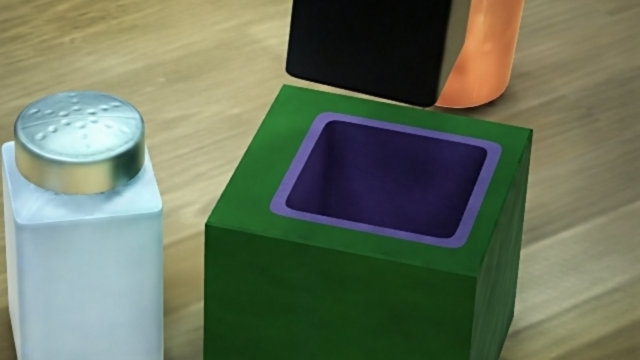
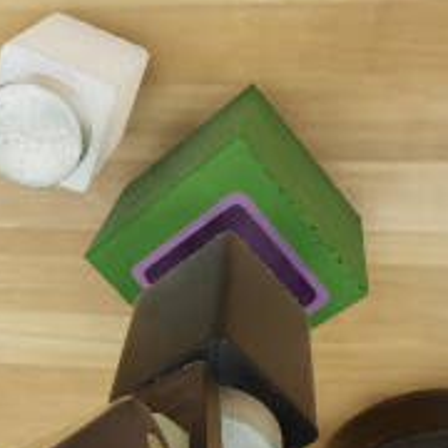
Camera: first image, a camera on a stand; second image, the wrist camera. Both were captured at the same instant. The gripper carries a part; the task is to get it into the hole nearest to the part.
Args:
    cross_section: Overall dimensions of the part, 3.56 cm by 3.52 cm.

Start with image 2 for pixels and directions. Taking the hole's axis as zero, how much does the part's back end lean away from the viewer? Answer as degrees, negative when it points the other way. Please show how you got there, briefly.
Leading end at (222, 306)
30 mm back along its center line: (216, 371)
If it were straight, that would be at (208, 368)
The difference has a component of 1.3 px away from the viewer
At about 3.35 px/mm, that's 1.3 / 3.35 = 0.4 mm
Its back end leans asin(0.4 / 30) = 1° that way, so its leading end points toward the viewer
Final answer: 1
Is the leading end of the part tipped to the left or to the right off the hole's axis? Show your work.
Leading end at (222, 306)
30 mm back along its center line: (216, 371)
If it were straight, that would be at (208, 368)
The difference has a component of 8.2 px to the right
At about 4.12 px/mm, that's 8.2 / 4.12 = 2.0 mm
Its back end leans asin(2.0 / 30) = 4° that way, so its leading end points to the left
Final answer: Left
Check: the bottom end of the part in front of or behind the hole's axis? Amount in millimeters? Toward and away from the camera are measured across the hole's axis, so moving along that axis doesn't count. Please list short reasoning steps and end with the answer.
Image 2: leading end at (222, 306), hole at (229, 285)
Image 1: leading end at (376, 59), hole at (388, 177)
Let g be the gap along the axis, d the offset away from image 2's camera, and s the offset to the right in image 2
s ≈ -0.7 mm
In image 2 it looks 6.1 mm out along the axis: 0.49 g + 0.87 d = 6.1
In image 1 it looks 26.9 mm out along the axis: 0.83 g - 0.5 d + 0.26 s = 26.9
Solving: g = 27.5 mm, d = -8.5 mm
Final answer: In front, 8.5 mm
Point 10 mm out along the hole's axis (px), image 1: (390, 141)
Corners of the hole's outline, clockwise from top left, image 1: (328, 118), (490, 147), (452, 240), (281, 207)
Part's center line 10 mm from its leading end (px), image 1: (381, 22)
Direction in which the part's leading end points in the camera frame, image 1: [-0.10, 0.83, 0.55]
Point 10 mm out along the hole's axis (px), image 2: (226, 301)
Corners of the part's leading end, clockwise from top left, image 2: (132, 297), (229, 224), (313, 315), (215, 378)
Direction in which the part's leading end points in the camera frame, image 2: [0.07, -0.54, 0.84]
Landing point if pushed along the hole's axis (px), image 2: (232, 261)
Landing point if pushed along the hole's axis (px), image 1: (370, 159)
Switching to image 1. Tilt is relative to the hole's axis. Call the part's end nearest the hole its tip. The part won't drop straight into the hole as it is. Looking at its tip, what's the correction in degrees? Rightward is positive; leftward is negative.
+4°
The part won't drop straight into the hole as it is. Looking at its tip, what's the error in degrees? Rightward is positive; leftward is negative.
-4°
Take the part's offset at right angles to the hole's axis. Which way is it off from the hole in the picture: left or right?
Left
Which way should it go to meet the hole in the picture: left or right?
Right
